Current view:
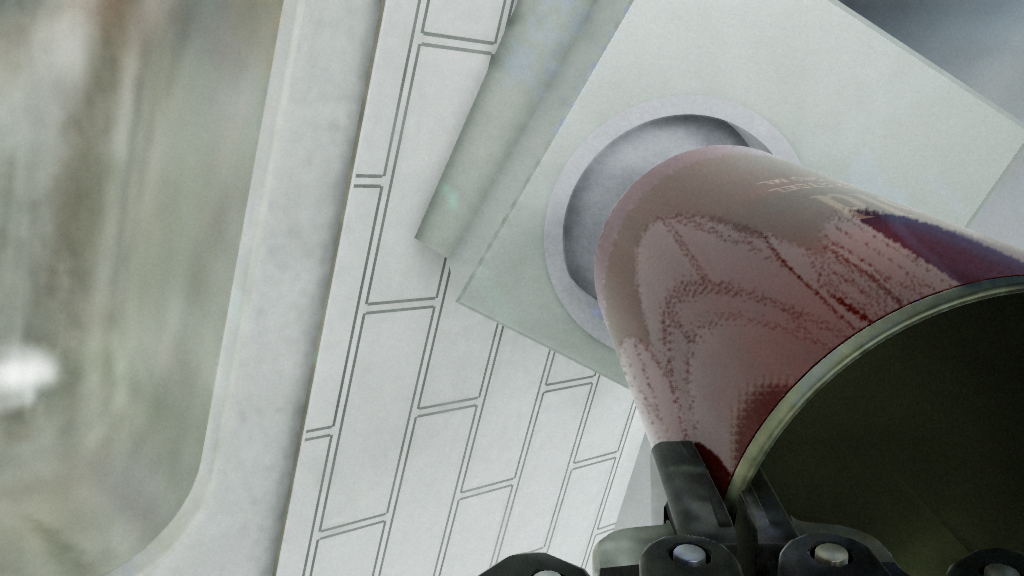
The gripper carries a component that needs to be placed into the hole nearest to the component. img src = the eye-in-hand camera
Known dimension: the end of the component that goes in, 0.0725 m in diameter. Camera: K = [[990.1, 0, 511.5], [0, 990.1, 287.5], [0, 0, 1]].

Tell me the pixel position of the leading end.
[711, 262]
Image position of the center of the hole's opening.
[679, 233]
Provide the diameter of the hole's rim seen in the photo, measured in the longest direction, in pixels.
240
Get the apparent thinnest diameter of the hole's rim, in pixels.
220
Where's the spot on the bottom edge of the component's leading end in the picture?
[703, 371]
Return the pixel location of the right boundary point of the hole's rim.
[794, 230]
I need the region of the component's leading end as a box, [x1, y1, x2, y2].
[594, 144, 826, 372]
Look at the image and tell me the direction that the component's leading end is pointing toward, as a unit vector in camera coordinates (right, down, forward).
[-0.12, -0.34, 0.93]
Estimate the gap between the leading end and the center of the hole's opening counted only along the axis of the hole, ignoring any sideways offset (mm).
24.3
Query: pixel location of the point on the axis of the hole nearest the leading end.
[702, 255]
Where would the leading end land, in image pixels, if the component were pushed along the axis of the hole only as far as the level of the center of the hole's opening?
[688, 239]
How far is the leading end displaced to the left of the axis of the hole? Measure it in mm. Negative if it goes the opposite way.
-2.8
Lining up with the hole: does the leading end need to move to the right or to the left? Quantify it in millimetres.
2.8 mm left
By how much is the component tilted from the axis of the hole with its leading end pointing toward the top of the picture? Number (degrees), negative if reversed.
1.3
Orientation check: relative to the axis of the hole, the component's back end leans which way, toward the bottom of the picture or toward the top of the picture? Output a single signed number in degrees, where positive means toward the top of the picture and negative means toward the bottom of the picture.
-1.3
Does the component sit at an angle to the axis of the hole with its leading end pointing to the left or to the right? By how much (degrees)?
0.8° left
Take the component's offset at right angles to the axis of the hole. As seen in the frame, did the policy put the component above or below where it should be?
Below
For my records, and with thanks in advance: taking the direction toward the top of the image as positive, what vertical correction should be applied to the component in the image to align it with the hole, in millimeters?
+2.2 mm
